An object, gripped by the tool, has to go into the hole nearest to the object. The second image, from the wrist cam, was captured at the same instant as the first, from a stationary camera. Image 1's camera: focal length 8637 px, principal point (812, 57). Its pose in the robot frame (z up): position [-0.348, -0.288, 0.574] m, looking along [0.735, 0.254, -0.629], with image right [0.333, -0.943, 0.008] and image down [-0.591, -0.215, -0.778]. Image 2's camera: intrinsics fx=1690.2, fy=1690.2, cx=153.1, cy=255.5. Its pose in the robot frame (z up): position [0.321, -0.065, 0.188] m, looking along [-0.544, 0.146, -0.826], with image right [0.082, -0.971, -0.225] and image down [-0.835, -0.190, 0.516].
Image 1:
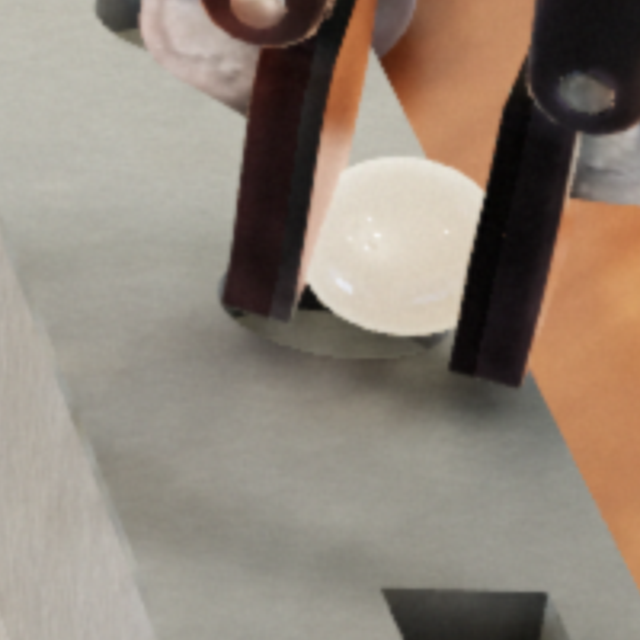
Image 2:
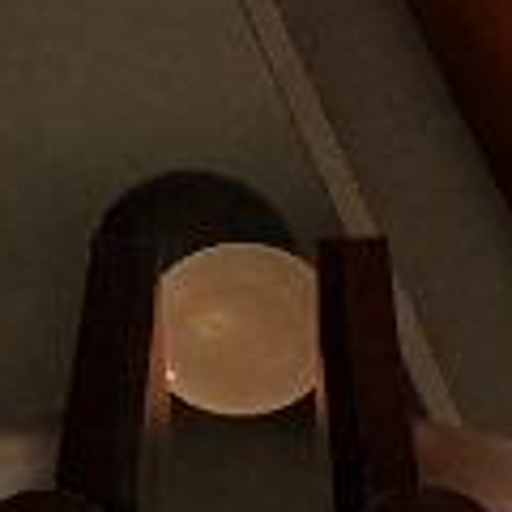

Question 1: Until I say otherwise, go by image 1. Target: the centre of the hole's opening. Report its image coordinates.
(335, 305)
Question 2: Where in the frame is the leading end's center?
(397, 276)
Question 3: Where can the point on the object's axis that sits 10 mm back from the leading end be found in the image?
(410, 203)
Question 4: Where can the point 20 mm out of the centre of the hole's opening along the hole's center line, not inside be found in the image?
(366, 115)
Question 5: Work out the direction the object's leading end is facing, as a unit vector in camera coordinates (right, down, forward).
[-0.15, 0.70, 0.70]
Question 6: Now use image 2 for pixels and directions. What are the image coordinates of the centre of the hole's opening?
(190, 273)
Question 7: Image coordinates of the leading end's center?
(241, 305)
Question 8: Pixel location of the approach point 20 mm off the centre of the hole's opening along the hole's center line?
(168, 330)
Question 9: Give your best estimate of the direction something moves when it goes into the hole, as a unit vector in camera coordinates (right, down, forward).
[0.12, -0.26, 0.96]
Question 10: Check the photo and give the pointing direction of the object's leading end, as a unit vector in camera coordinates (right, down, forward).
[0.06, -0.59, 0.81]
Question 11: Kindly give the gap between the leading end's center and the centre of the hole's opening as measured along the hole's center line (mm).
5.3
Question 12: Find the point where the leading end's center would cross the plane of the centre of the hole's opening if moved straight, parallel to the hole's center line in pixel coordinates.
(244, 291)
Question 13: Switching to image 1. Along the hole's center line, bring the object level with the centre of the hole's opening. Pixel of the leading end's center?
(389, 326)
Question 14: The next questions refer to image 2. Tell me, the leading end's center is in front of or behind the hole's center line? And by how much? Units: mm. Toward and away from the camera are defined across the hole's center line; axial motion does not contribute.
0.0 mm
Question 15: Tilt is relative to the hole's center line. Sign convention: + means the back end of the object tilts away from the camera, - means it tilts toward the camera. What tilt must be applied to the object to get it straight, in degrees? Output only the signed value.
-19
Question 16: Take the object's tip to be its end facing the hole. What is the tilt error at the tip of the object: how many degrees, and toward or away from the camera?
19° toward the camera
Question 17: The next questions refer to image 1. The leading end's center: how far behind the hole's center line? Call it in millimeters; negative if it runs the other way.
-2.6
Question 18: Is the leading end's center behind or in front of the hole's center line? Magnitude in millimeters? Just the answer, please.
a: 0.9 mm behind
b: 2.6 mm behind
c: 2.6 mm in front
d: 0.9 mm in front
c
